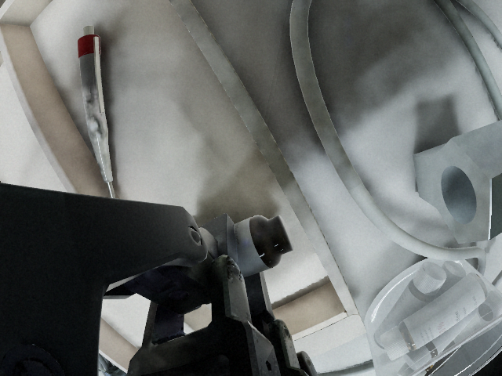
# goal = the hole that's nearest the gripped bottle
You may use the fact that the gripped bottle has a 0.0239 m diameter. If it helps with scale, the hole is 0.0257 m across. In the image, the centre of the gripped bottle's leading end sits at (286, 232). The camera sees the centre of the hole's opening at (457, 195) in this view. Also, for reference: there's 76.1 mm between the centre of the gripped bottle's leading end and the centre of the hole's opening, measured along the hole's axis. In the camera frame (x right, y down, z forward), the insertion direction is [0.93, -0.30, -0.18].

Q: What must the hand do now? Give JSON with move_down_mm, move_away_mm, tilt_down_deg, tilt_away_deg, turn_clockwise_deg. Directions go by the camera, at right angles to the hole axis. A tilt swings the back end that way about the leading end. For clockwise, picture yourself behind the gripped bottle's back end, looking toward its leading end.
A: {"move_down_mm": 9.7, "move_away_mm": -7.7, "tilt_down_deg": -6, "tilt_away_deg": -6, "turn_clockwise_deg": 0}
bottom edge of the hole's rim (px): (466, 224)
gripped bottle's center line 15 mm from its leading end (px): (254, 245)
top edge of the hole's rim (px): (447, 166)
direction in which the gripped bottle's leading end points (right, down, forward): [0.87, -0.41, -0.26]
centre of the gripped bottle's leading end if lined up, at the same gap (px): (290, 256)
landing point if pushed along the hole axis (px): (442, 178)
